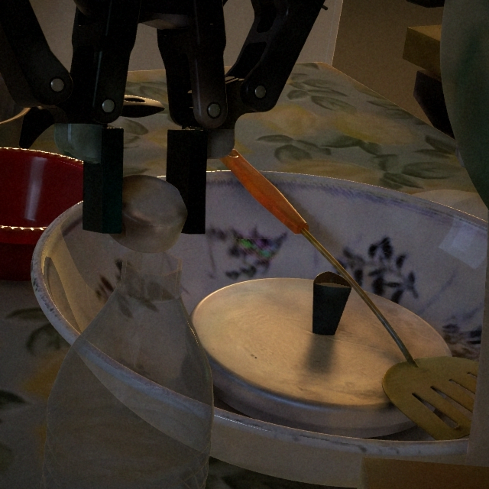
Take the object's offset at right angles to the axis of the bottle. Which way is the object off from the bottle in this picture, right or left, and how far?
Left, 5.8 mm

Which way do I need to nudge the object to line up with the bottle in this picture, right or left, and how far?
Right, 5.8 mm

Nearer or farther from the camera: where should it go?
farther

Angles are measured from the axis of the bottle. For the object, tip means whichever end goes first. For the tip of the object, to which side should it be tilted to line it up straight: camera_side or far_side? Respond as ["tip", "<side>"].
["tip", "camera_side"]

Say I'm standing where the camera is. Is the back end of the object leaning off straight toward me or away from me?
Toward

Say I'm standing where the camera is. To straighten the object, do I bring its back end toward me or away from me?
Away

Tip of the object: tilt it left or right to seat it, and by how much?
Right by 10°
